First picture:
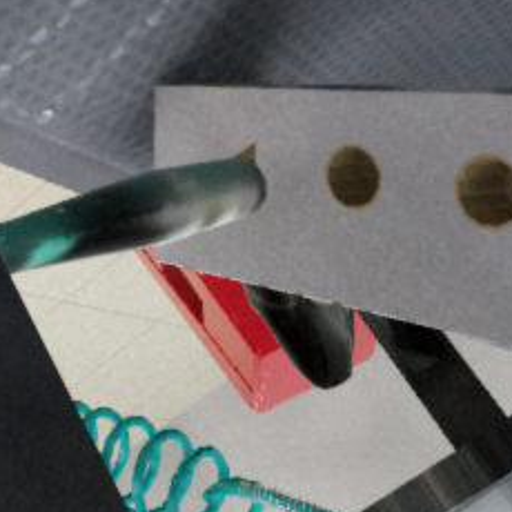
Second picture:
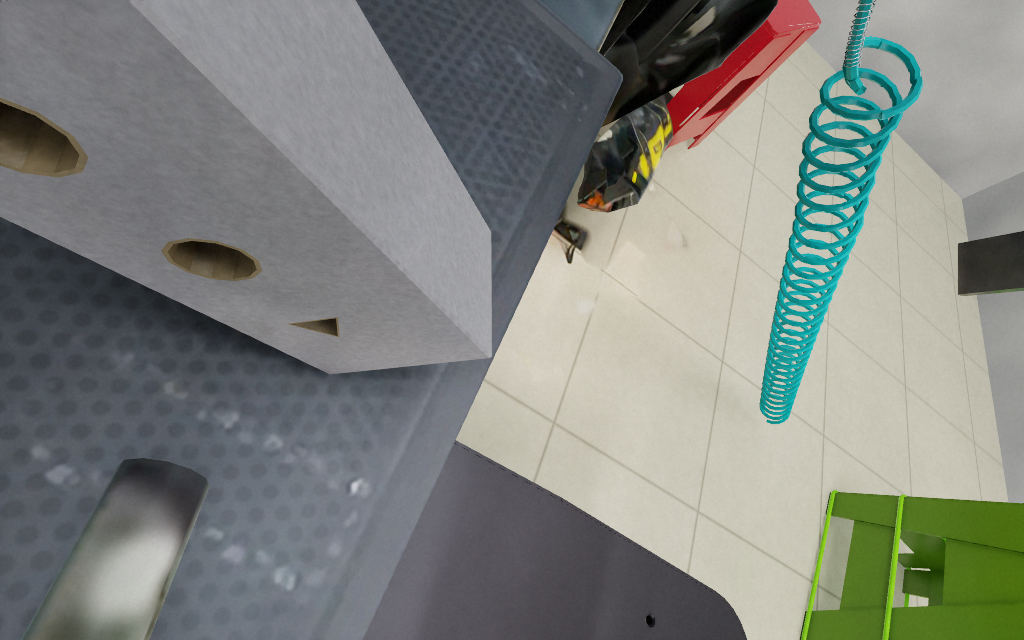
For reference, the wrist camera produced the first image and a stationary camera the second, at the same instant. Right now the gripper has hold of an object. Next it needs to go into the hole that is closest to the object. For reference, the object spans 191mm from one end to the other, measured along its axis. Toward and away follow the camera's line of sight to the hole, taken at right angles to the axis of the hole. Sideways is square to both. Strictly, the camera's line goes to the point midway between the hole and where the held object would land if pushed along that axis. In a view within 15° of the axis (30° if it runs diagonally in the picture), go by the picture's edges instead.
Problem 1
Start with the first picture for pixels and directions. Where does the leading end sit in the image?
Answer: (239, 186)

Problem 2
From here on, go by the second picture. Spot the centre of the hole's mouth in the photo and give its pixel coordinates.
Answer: (213, 261)

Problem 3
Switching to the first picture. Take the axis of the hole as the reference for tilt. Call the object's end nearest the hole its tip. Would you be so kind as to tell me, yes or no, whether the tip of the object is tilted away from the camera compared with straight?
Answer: Yes

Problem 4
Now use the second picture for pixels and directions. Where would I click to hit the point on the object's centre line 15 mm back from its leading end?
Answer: (104, 601)

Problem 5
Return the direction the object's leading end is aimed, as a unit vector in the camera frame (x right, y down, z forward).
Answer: [0.05, -0.77, 0.64]

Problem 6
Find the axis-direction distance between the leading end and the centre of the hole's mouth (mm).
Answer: 32.0 mm

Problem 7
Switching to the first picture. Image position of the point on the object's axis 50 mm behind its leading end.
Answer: (85, 223)

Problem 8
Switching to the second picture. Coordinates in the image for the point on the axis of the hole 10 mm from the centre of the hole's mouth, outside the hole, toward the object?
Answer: (200, 321)

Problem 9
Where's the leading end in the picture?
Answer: (165, 475)

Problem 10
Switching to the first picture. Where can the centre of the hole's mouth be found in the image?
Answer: (352, 177)

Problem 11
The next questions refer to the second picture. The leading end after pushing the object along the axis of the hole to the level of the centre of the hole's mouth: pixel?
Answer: (211, 260)

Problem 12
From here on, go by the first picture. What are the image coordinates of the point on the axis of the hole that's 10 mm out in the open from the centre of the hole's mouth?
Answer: (319, 180)

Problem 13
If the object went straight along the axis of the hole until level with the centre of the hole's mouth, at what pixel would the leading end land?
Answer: (353, 176)
